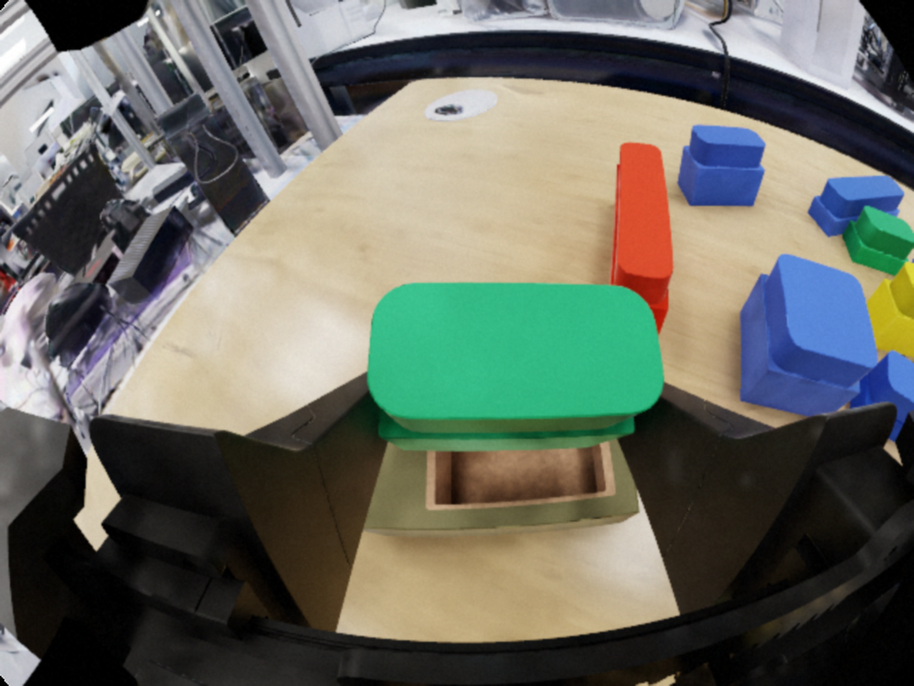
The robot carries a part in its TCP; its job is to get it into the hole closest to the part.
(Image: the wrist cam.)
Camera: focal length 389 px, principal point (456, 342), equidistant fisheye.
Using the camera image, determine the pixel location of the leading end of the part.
(497, 404)
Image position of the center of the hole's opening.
(517, 456)
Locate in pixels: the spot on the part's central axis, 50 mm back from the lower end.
(517, 359)
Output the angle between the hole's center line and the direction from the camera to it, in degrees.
16°
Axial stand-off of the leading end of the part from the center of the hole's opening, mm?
33.2 mm
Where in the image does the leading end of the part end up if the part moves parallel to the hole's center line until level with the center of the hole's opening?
(507, 434)
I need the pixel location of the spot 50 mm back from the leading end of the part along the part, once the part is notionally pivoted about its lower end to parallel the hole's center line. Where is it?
(466, 319)
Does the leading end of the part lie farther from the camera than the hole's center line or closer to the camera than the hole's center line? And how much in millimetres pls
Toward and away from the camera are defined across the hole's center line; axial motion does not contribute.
Farther, 10.3 mm
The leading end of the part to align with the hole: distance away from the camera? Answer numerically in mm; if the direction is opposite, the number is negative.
-10.3
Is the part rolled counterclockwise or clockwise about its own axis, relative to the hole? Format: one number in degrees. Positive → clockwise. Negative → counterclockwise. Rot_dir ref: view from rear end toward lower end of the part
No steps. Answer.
2
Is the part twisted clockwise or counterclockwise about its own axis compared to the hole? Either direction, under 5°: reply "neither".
neither
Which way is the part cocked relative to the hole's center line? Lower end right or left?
Left
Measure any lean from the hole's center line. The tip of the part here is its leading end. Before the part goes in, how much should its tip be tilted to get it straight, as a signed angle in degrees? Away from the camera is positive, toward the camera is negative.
-15°
